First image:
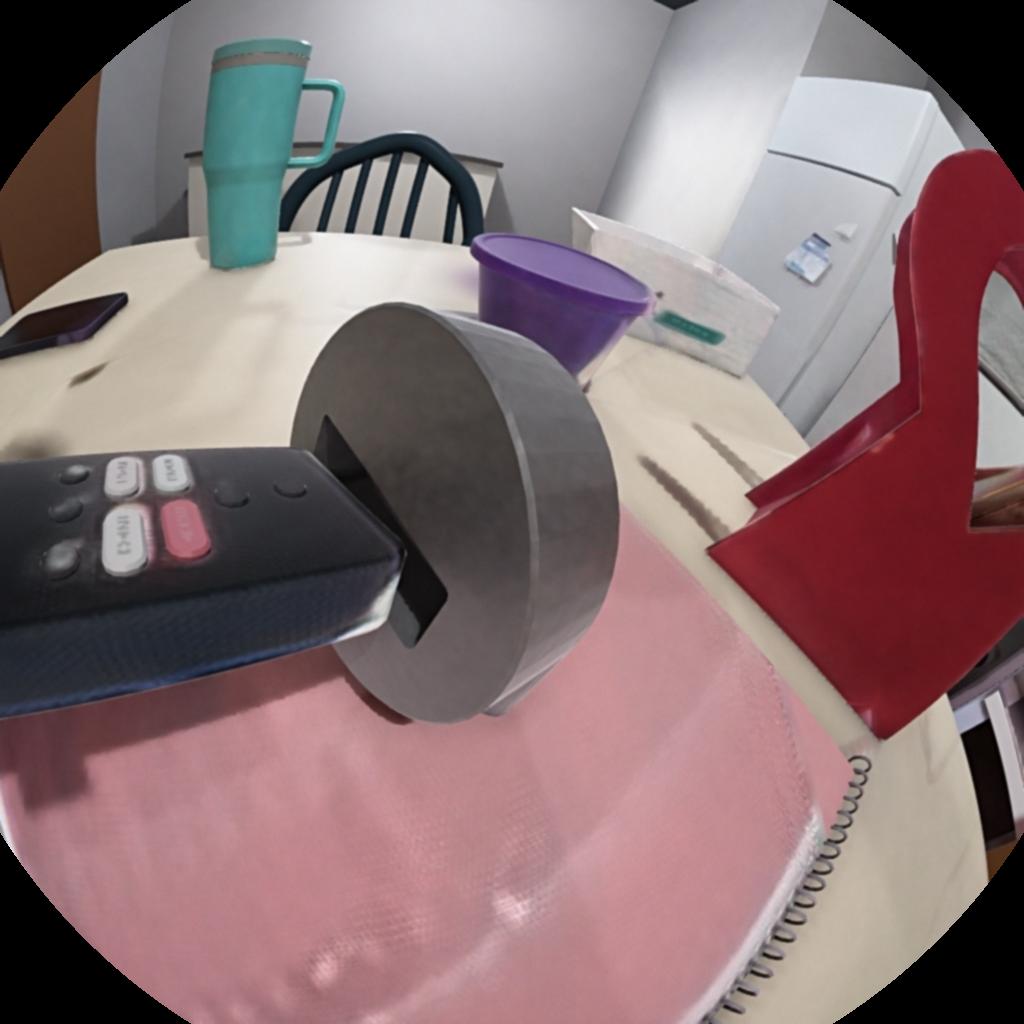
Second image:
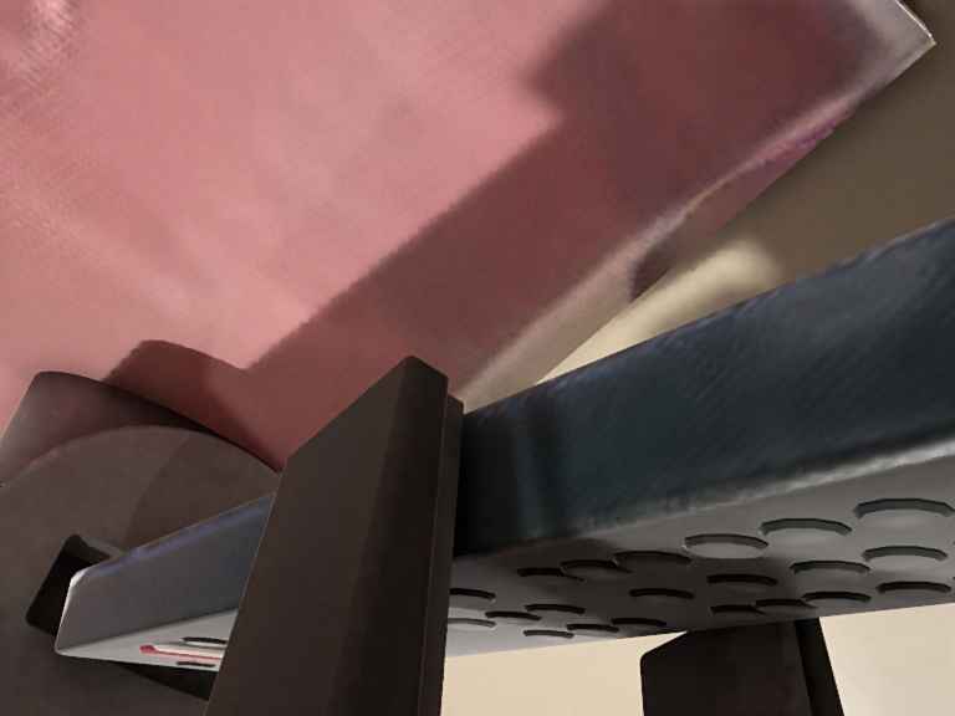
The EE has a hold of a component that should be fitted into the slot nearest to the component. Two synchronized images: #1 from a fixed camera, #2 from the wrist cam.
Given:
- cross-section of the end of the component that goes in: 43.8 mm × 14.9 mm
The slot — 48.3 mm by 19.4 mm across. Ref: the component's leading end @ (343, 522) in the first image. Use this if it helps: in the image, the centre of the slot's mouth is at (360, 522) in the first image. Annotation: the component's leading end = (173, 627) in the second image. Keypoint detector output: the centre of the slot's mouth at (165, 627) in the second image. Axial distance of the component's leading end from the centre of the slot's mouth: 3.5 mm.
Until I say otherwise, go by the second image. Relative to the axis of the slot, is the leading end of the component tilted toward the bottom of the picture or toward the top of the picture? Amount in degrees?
up, 2°

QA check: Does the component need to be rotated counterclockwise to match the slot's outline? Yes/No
No

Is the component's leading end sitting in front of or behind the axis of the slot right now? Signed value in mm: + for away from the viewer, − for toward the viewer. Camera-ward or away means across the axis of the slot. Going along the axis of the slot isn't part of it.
+0.2
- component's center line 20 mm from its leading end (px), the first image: (237, 535)
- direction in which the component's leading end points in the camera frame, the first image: [0.63, -0.09, 0.77]
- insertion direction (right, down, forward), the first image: [0.63, -0.13, 0.76]
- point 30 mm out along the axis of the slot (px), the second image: (230, 604)
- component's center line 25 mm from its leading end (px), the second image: (229, 614)
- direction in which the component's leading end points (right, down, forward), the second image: [-0.60, 0.28, 0.75]
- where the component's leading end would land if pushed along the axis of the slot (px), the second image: (167, 629)
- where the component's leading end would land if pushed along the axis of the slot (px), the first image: (359, 520)

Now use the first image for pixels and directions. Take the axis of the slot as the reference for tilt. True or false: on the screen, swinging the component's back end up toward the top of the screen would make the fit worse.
True
